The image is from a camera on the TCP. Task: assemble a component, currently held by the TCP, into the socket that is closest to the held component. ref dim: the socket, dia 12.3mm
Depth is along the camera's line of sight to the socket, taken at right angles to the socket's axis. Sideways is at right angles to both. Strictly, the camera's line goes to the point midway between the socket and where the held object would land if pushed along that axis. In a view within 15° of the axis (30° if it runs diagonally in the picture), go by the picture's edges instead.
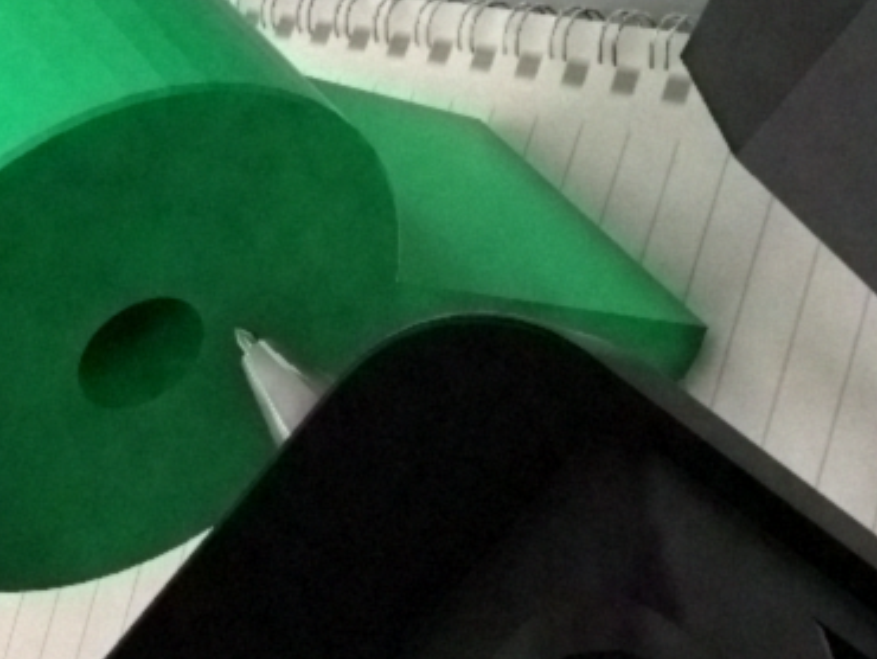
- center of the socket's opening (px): (141, 353)
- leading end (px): (237, 328)
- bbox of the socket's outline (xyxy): [78, 297, 203, 409]
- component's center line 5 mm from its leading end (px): (270, 368)
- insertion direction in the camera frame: [-0.56, -0.48, 0.68]
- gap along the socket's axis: 5 mm
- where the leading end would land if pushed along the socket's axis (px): (213, 298)
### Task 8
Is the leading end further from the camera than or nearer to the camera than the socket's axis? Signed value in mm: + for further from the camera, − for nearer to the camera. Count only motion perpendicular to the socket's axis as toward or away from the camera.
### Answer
0
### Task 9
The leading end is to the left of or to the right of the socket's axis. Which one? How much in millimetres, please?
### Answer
right, 8 mm
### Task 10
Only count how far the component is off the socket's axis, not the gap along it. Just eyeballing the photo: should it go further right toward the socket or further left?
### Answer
It should go further left.
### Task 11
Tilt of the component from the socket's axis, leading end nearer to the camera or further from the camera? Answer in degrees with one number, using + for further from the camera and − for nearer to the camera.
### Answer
-16.3
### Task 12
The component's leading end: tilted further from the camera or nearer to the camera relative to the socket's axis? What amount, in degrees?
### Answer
nearer, 16.3°
